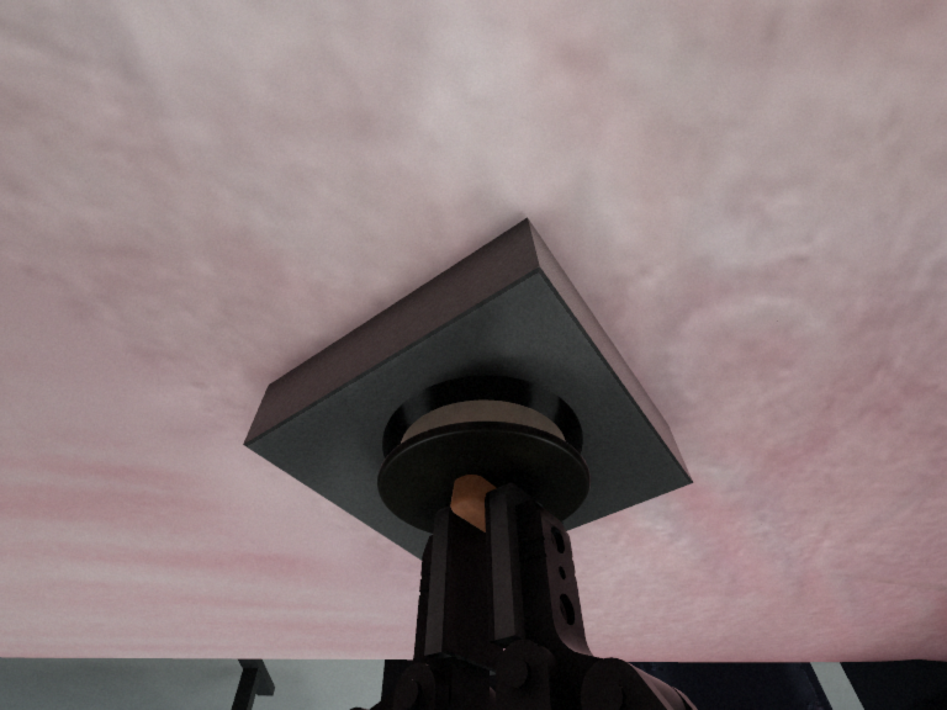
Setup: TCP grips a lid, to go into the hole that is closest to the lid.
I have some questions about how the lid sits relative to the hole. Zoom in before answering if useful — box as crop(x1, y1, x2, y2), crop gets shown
crop(300, 210, 650, 560)
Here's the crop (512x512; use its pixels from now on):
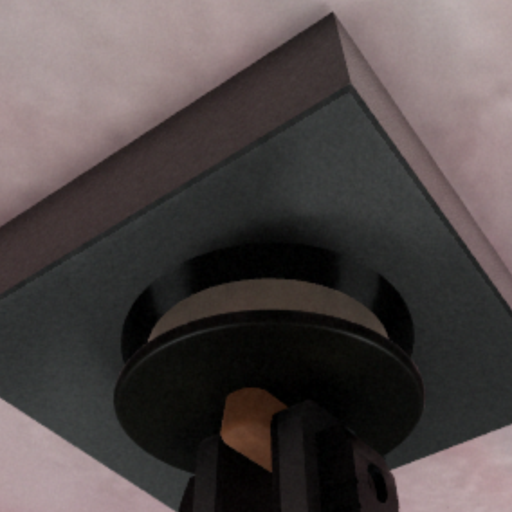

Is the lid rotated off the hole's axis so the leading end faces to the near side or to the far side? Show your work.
Leading end at (268, 354)
20 mm back along its center line: (269, 445)
If it were straight, that would be at (272, 440)
The difference has a component of 5.5 px to the far side
At about 3.14 px/mm, that's 5.5 / 3.14 = 1.8 mm
Its rear end leans asin(1.8 / 20) = 5° that way, so its leading end points to the near side
Final answer: near side

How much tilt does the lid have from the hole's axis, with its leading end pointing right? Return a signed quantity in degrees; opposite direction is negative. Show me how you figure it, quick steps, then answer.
Leading end at (268, 354)
20 mm back along its center line: (269, 445)
If it were straight, that would be at (272, 440)
The difference has a component of 2.8 px left
At about 5.46 px/mm, that's 2.8 / 5.46 = 0.5 mm
Its rear end leans asin(0.5 / 20) = 1° that way, so its leading end points right
Final answer: 1

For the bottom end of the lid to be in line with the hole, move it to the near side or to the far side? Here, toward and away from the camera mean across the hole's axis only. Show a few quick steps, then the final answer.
Leading end at (268, 354), hole at (267, 351)
Gap along the axis ≈ 3.0 mm
Pushed straight in, it lands at (267, 343)
Its miss has a component of 8.0 px to the near side
Scale that way ≈ 3.17 px/mm
Offset = 8.0 / 3.17 = 2.5 mm
Final answer: far side

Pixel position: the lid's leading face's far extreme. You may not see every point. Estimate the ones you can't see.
(271, 417)

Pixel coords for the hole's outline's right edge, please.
(413, 344)

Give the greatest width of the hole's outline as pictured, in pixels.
293

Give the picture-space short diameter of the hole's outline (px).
193

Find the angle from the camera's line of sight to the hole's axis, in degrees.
50

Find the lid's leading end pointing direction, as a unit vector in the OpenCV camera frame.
[0.00, -0.70, 0.71]
